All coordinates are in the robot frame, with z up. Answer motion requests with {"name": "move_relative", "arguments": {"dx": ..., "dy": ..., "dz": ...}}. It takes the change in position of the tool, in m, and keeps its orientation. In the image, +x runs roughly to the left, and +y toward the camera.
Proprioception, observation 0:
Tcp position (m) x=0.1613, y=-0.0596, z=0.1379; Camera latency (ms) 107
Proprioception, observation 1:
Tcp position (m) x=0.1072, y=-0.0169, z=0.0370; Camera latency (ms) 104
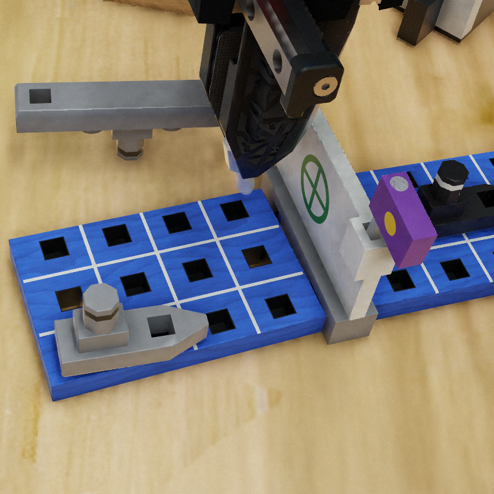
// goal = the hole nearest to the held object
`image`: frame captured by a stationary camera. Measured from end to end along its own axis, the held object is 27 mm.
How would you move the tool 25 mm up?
{"name": "move_relative", "arguments": {"dx": 0.0000, "dy": 0.0000, "dz": 0.0250}}

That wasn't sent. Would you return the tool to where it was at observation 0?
{"name": "move_relative", "arguments": {"dx": 0.0541, "dy": -0.0427, "dz": 0.1009}}

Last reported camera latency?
104 ms

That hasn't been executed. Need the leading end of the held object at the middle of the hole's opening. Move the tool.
{"name": "move_relative", "arguments": {"dx": 0.0028, "dy": 0.0004, "dz": -0.0108}}
